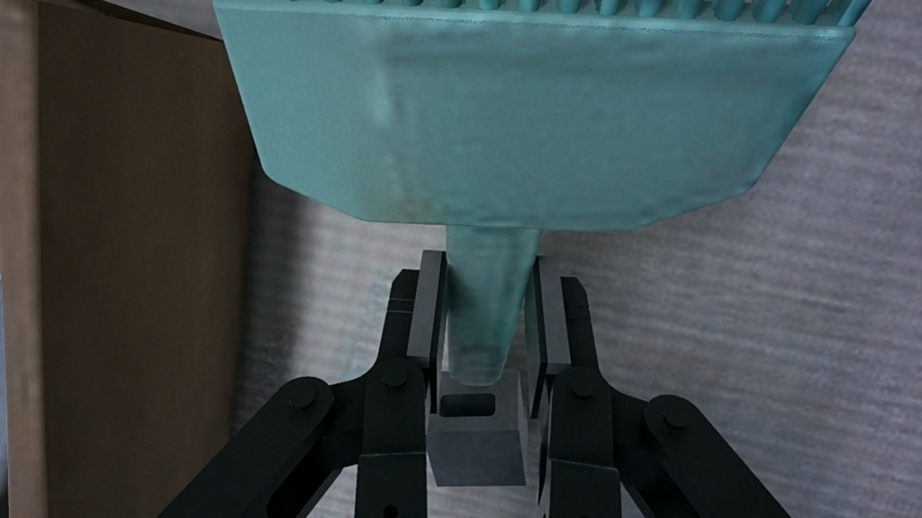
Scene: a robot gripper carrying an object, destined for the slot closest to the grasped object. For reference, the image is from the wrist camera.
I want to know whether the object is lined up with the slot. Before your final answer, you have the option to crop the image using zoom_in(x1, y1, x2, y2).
zoom_in(280, 158, 640, 518)
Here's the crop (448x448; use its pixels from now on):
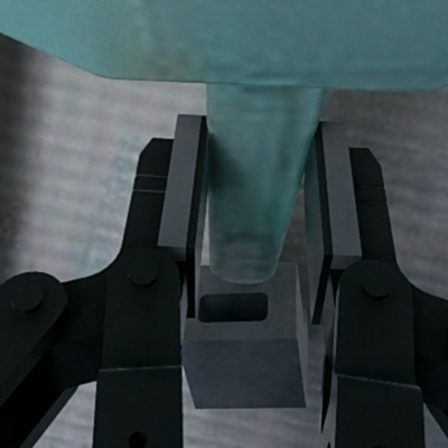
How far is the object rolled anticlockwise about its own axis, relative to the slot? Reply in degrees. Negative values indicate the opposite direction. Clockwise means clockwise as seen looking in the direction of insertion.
0.5
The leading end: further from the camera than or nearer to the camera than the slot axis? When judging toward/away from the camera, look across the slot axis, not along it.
Nearer
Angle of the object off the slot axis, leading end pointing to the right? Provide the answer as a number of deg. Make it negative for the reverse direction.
-8.4
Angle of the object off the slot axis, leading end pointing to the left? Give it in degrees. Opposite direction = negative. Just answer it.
8.4
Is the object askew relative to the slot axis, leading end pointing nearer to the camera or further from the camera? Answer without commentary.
Further
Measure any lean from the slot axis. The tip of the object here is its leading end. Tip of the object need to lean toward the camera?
Yes
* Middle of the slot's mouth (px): (233, 307)
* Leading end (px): (242, 270)
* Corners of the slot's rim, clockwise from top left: (200, 294), (268, 292), (267, 320), (196, 322)
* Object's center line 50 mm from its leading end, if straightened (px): (216, 129)
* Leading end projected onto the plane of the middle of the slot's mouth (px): (250, 317)
